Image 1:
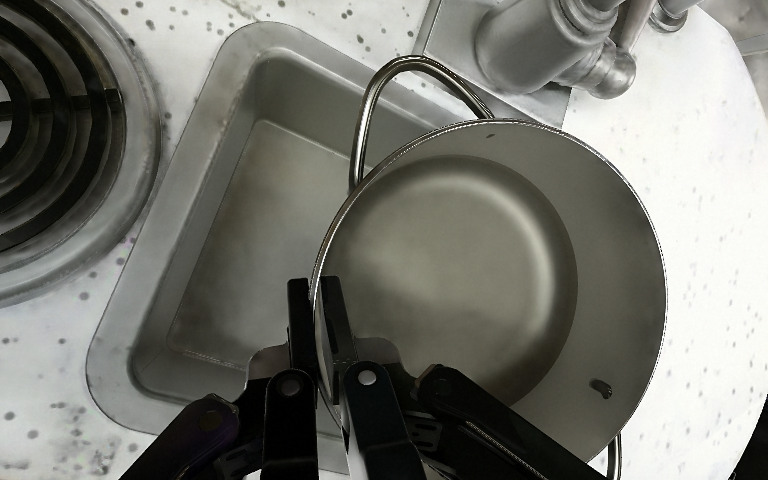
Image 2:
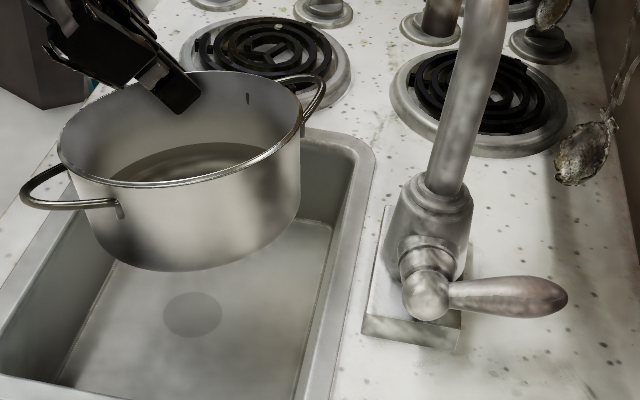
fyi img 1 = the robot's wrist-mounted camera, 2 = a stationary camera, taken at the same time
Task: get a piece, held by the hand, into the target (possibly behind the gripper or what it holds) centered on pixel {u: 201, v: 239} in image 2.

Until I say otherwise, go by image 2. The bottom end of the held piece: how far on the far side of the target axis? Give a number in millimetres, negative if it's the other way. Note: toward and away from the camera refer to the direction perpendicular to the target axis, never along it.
-0.6

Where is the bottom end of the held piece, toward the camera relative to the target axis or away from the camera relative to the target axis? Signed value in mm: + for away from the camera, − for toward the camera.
-0.6

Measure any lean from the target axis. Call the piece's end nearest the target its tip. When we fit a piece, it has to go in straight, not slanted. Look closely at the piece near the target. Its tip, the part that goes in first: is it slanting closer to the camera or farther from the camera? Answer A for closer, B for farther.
A

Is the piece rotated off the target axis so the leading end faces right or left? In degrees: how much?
right, 7.4°
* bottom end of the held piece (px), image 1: [443, 286]
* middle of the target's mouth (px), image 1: [423, 284]
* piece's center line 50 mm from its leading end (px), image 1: [490, 306]
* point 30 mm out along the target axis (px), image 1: [454, 285]
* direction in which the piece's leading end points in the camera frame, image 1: [-0.21, -0.05, 0.98]
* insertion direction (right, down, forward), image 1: [-0.38, 0.07, 0.92]
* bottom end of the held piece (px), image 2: [199, 216]
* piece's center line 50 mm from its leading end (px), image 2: [184, 139]
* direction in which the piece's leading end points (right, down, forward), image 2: [0.08, 0.84, 0.54]
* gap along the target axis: 19.4 mm
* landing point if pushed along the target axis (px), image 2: [200, 240]
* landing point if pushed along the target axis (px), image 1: [424, 285]

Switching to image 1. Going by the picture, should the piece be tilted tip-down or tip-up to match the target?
tip-down

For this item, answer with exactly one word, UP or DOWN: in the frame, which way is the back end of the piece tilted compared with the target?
DOWN
